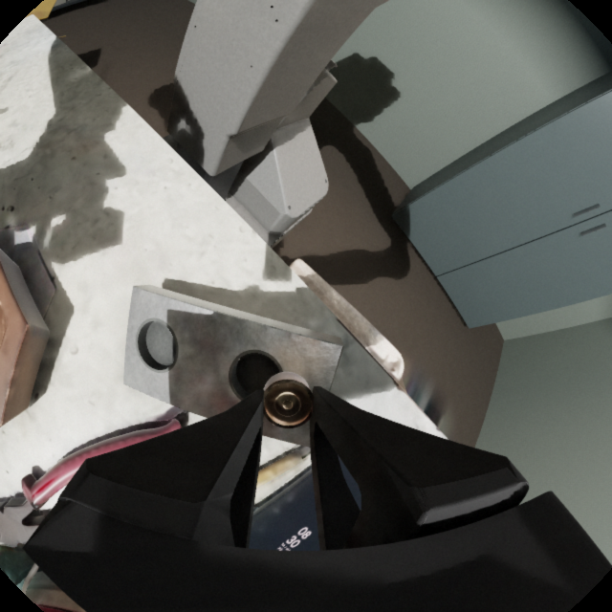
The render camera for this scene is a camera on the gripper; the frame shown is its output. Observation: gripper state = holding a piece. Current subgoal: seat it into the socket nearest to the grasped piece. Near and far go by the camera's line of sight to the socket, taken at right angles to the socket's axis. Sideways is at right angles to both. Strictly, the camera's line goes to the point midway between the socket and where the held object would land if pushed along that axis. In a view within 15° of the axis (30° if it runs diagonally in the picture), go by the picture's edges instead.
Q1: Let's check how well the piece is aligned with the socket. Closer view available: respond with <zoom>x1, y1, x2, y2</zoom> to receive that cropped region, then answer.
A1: <zoom>200, 290, 370, 460</zoom>
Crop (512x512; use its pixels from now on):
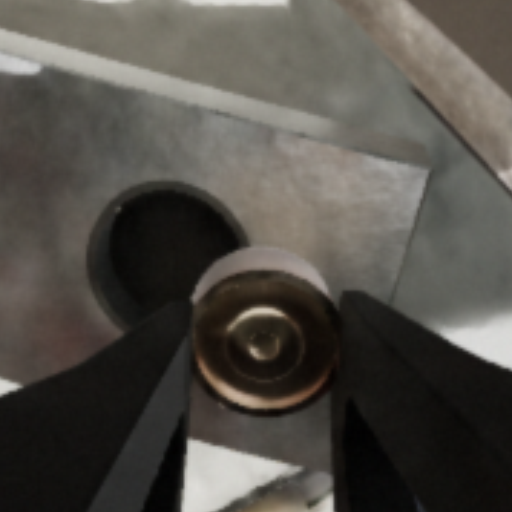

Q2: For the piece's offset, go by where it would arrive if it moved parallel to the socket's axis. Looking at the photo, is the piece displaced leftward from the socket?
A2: No

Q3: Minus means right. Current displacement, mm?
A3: -14.7 mm

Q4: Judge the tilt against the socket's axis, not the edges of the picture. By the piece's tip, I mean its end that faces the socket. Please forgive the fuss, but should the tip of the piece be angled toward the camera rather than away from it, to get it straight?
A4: Yes

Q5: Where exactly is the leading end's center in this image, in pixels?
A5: (262, 316)

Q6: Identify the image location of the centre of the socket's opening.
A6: (168, 268)

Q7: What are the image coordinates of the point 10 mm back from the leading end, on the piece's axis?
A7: (261, 347)

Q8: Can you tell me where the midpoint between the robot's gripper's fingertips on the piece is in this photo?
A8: (264, 339)

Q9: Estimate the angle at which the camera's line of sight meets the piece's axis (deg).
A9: 22.7°

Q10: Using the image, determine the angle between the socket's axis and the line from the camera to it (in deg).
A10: 24.0°

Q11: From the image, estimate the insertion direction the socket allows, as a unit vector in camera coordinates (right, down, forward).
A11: [0.03, -0.10, 0.99]

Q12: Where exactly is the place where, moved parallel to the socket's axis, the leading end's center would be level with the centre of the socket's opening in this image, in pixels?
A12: (271, 274)

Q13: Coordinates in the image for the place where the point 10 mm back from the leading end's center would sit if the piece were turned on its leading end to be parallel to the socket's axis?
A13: (254, 349)
